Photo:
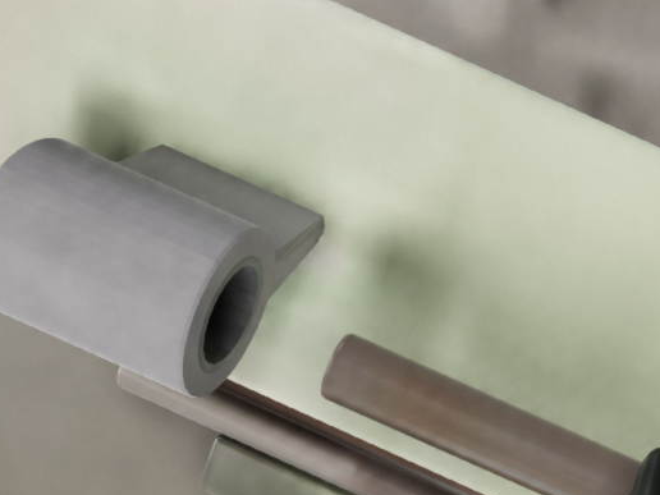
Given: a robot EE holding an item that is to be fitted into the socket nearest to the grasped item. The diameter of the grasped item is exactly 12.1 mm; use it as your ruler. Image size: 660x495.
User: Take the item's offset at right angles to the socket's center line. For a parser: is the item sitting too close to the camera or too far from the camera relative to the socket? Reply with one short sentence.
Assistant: It is too far from the camera.
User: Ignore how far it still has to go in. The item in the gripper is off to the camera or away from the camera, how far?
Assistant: Away from the camera, 2 mm.
